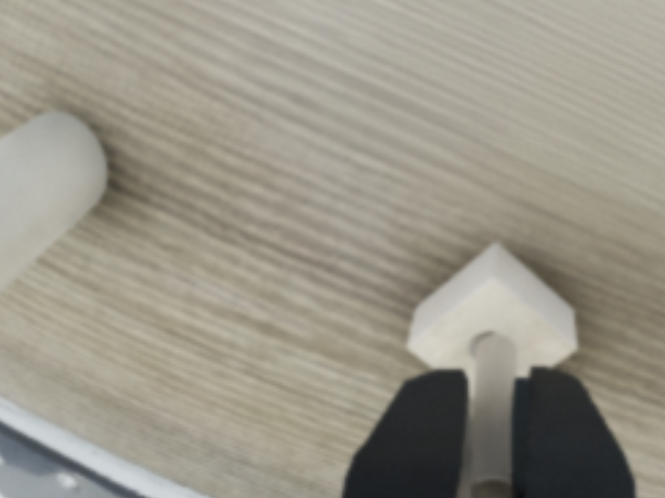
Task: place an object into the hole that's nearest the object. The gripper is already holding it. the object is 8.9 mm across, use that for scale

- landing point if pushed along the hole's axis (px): (498, 326)
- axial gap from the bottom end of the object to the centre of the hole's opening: 9 mm
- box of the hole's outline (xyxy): [469, 333, 509, 365]
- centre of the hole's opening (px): (489, 349)
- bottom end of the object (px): (496, 349)
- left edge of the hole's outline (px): (469, 347)

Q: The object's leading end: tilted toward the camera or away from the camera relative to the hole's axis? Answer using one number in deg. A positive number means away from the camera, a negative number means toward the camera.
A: +3

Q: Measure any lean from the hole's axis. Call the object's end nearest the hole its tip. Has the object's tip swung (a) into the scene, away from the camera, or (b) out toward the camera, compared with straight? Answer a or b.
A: a
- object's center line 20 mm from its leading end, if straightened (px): (493, 407)

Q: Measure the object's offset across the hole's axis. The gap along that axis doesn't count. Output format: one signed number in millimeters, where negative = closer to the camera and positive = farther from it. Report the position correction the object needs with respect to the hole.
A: 7

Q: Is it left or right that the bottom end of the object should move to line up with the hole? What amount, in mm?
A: 2 mm left
